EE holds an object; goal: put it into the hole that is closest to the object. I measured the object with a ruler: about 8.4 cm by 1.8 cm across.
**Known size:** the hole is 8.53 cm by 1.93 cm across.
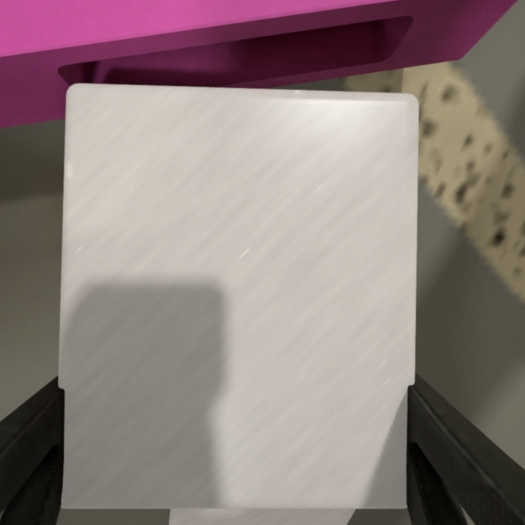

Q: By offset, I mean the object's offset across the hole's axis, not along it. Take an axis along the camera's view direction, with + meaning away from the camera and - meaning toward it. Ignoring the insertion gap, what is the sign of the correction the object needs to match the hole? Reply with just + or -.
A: -
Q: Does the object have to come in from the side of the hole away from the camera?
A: Yes
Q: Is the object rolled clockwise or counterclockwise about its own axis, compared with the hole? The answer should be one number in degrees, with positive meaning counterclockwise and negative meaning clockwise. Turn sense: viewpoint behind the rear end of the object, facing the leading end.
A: -1
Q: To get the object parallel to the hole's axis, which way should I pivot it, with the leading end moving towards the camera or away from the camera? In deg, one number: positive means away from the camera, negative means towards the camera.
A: 8
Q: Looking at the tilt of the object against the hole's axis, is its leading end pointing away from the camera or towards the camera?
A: towards
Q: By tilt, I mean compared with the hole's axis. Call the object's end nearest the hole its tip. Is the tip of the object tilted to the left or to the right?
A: The tip is tilted to the right.
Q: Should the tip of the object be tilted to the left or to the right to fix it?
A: The tip should be tilted to the left.
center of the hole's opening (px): [239, 63]
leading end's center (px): [244, 97]
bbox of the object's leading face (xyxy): [64, 79, 420, 111]
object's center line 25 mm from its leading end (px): [242, 195]
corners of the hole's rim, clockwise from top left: [51, 66], [418, 13], [388, 61], [87, 105]
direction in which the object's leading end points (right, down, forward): [0.02, -1.00, 0.01]
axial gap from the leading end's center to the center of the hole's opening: 8 mm
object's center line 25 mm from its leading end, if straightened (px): [260, 191]
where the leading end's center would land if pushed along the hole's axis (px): [239, 67]
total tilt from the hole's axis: 13°
